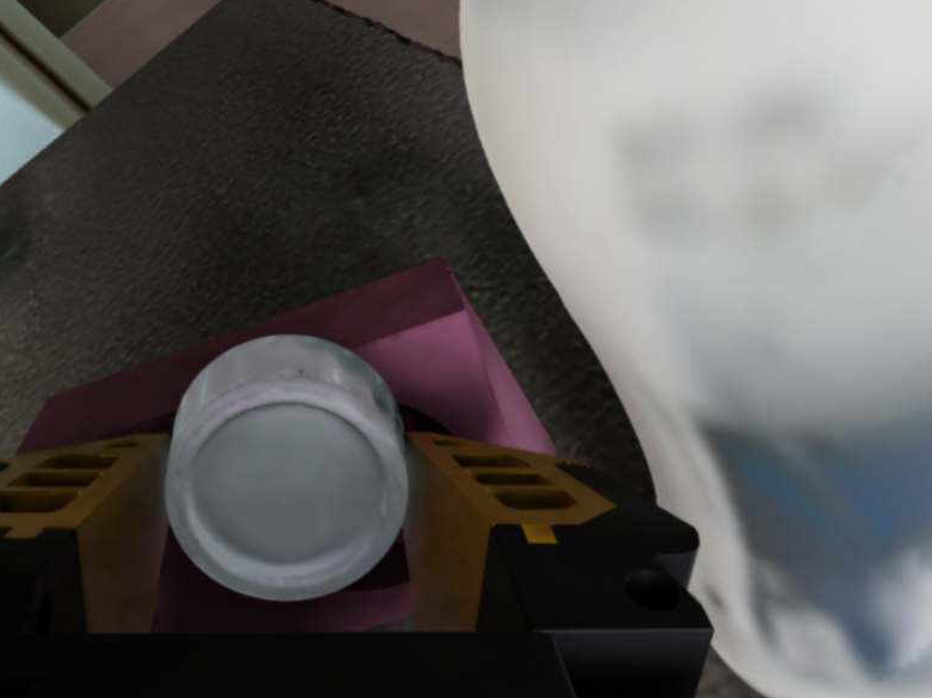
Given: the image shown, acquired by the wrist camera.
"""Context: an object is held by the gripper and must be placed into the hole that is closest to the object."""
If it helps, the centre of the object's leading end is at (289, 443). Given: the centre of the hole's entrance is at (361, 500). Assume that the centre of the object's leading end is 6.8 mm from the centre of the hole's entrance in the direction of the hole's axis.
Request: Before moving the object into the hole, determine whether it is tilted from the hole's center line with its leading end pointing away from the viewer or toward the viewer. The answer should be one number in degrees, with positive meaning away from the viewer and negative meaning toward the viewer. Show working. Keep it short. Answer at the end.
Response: If it were straight, the object would be seen about 32° from end-on
It's seen about 24° from end-on
Its tail end leans 32 - 24 = 8° toward the viewer, so its leading end points away from the viewer
=> 8
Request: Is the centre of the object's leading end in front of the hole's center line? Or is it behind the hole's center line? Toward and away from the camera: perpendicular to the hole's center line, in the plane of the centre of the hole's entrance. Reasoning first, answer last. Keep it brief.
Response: Leading end at (289, 443), hole at (361, 500)
Gap along the axis ≈ 6.8 mm
Pushed straight in, it lands at (289, 425)
Its miss has a component of 77.8 px toward the viewer
Scale that way ≈ 3.99 px/mm
Offset = 77.8 / 3.99 = 19.5 mm
=> in front
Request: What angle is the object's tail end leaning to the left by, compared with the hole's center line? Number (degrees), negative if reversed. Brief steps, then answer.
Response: Leading end at (289, 443)
20 mm back along its center line: (287, 489)
If it were straight, that would be at (287, 503)
The difference has a component of 1.2 px to the right
At about 5.63 px/mm, that's 1.2 / 5.63 = 0.2 mm
Its tail end leans asin(0.2 / 20) = 1° that way, so its leading end points to the left
=> -1
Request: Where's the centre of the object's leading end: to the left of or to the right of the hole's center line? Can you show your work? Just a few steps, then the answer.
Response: Leading end at (289, 443), hole at (361, 500)
Gap along the axis ≈ 6.8 mm
Pushed straight in, it lands at (289, 425)
Its miss has a component of 68.5 px to the left
Scale that way ≈ 4.71 px/mm
Offset = 68.5 / 4.71 = 14.5 mm
=> left
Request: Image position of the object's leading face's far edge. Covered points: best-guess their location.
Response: (294, 545)
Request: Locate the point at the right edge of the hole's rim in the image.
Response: (475, 495)
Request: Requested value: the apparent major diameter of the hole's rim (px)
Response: 230
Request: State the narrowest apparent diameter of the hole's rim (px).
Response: 190
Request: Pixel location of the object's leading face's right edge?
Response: (403, 437)
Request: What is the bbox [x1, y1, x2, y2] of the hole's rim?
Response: [246, 400, 475, 590]
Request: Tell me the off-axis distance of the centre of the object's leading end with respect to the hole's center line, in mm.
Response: 24.3
